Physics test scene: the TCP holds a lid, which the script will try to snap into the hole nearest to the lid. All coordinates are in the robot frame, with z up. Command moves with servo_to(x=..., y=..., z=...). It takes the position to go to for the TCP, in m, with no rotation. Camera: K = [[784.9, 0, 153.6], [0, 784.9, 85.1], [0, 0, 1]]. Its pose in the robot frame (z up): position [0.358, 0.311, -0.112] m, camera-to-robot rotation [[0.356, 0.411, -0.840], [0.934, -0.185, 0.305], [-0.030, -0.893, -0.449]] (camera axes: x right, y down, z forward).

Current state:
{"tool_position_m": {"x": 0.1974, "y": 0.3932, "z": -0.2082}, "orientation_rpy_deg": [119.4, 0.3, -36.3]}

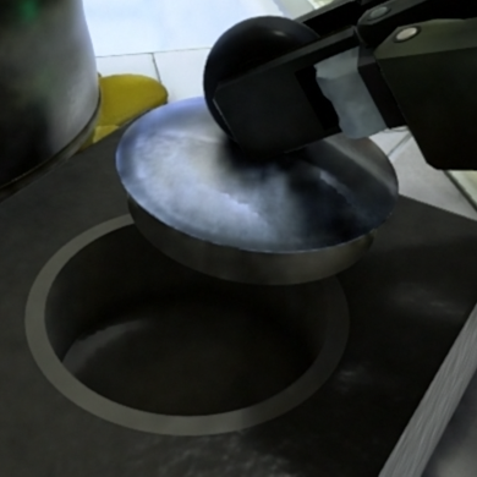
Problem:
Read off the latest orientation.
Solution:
[119.4, 0.3, -36.3]
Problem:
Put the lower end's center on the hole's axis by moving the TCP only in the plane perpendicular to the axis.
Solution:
servo_to(x=0.2056, y=0.3701, z=-0.2082)
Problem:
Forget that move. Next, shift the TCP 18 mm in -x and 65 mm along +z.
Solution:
servo_to(x=0.1794, y=0.3932, z=-0.1432)
